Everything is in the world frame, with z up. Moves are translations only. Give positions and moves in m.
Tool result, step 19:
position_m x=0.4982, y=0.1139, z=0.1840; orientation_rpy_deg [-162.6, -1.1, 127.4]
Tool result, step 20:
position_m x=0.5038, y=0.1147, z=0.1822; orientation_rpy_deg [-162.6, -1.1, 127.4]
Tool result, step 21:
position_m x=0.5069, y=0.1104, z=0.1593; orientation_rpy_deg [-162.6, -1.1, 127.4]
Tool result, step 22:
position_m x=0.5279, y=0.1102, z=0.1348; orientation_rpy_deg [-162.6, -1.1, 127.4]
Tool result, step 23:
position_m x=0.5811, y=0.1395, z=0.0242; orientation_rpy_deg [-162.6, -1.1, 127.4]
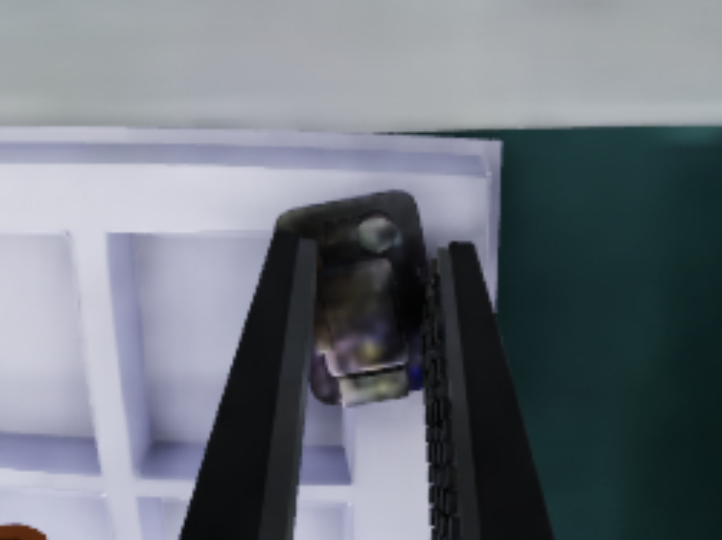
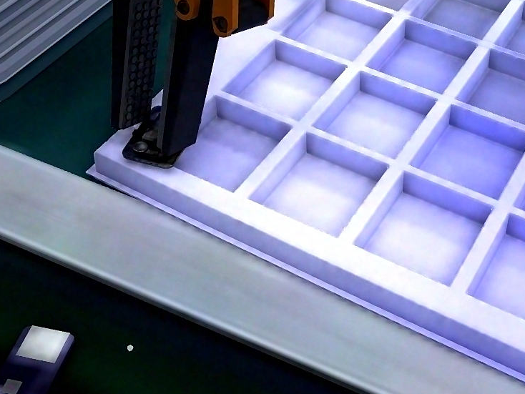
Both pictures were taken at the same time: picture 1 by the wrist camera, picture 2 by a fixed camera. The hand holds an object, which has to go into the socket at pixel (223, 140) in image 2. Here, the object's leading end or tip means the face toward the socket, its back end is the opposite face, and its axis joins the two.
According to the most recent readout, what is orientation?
[-162.6, -1.1, 127.4]

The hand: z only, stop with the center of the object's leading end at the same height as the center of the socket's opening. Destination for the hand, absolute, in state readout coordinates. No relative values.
x=0.5811, y=0.1395, z=0.0221

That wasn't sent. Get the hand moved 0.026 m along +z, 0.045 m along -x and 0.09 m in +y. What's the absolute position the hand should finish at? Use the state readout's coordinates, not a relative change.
x=0.5361, y=0.2295, z=0.0502
